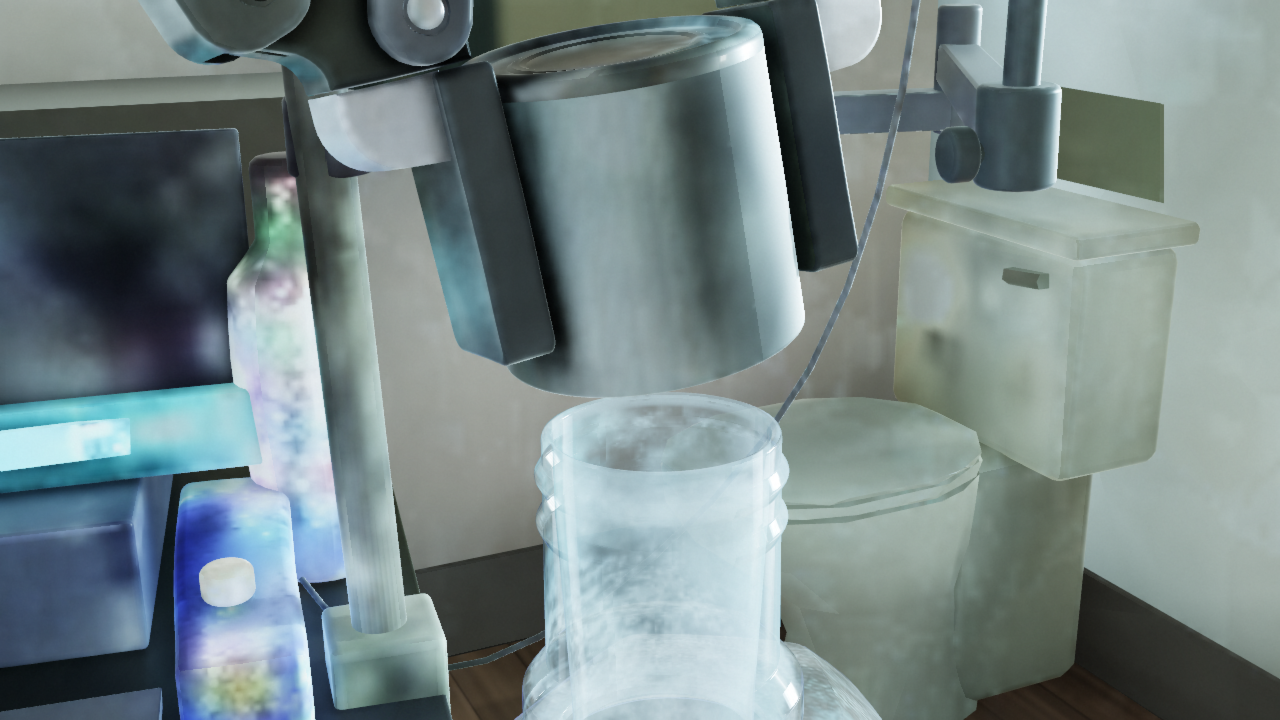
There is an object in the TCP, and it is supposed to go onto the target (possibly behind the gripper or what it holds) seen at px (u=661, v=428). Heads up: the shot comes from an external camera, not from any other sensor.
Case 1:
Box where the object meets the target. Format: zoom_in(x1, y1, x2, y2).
zoom_in(370, 0, 1080, 710)
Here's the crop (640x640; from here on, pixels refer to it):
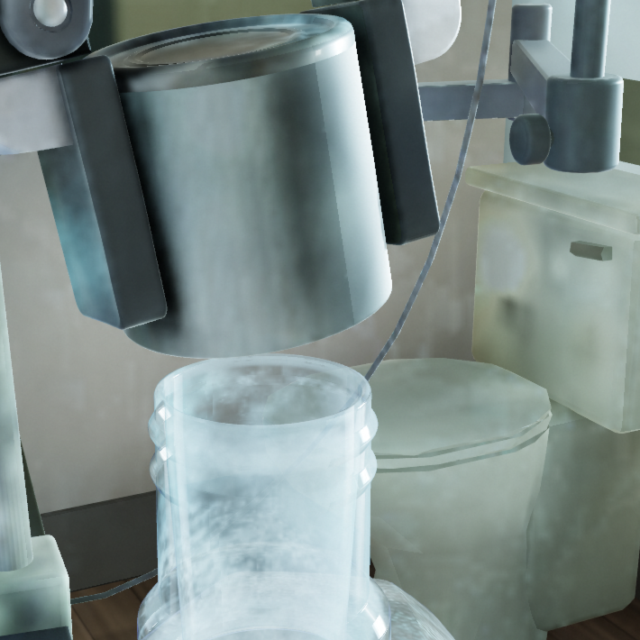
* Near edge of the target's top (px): [263, 428]
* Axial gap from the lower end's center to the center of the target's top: 12.8 mm
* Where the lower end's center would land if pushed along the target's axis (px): [256, 380]
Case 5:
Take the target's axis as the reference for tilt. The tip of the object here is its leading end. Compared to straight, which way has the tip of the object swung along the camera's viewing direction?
Away from the camera
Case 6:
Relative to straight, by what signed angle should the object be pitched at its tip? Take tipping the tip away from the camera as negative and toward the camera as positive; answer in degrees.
+3.9°
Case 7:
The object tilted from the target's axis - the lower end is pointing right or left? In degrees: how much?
Right, 8.1°
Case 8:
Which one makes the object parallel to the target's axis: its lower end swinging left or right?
Left
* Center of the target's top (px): [262, 386]
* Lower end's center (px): [256, 304]
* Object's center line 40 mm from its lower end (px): [216, 52]
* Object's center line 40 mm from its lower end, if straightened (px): [255, 46]
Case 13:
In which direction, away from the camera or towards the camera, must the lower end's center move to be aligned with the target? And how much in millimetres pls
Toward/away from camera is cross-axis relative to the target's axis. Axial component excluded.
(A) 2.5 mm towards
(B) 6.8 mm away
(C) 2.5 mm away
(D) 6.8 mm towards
A
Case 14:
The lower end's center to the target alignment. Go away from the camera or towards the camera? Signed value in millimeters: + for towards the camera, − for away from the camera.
2.5
